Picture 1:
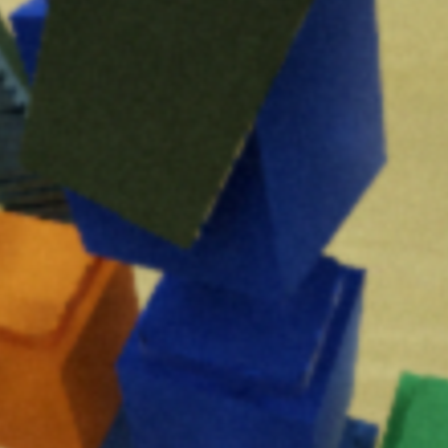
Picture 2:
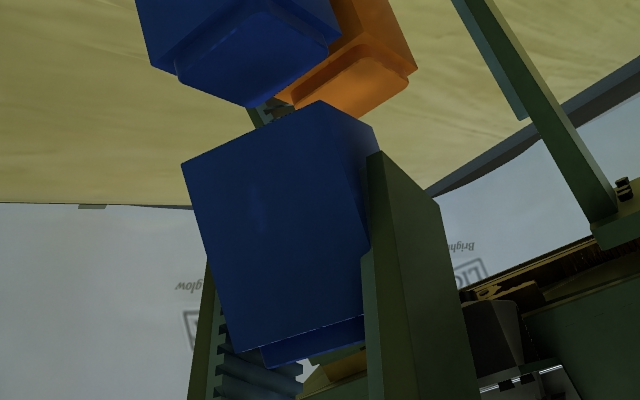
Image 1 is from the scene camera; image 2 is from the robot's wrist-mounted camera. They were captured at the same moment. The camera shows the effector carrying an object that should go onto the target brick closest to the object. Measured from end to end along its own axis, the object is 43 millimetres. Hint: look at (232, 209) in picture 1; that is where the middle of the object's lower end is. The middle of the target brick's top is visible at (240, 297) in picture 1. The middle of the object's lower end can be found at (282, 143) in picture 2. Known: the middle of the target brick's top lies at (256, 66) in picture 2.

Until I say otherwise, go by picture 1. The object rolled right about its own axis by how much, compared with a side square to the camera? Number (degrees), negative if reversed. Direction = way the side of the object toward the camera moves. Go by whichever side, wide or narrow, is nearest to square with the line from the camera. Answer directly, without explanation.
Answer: -35

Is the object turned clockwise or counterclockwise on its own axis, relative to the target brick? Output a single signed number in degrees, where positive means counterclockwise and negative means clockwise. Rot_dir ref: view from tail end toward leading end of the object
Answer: -9

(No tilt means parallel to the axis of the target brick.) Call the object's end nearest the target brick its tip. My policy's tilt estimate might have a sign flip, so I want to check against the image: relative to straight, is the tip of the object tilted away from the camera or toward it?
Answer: The tip is tilted toward the camera.

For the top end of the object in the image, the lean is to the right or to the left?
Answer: left

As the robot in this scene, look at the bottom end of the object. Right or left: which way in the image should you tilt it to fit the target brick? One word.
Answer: left

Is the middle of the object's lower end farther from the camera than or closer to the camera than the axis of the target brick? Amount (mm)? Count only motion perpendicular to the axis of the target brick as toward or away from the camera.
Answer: 0 mm

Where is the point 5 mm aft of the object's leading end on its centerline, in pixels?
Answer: (227, 181)

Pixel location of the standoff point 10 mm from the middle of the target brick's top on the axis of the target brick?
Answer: (238, 256)

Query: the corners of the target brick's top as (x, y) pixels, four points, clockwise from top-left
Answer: (190, 223), (349, 256), (301, 388), (130, 339)

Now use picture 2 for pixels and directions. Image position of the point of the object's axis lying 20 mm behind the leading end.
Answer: (311, 231)

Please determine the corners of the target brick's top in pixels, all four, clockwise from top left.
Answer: (170, 81), (262, 7), (335, 53), (252, 112)

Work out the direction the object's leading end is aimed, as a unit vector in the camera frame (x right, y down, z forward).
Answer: [-0.31, -0.94, 0.16]

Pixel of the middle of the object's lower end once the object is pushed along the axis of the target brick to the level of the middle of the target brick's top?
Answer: (258, 67)

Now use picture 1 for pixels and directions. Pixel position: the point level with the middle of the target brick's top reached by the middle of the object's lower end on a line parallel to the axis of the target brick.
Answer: (237, 297)

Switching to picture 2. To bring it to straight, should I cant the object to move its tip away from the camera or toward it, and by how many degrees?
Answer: Tip away from the camera, 11°

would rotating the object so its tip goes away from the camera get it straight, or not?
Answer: yes
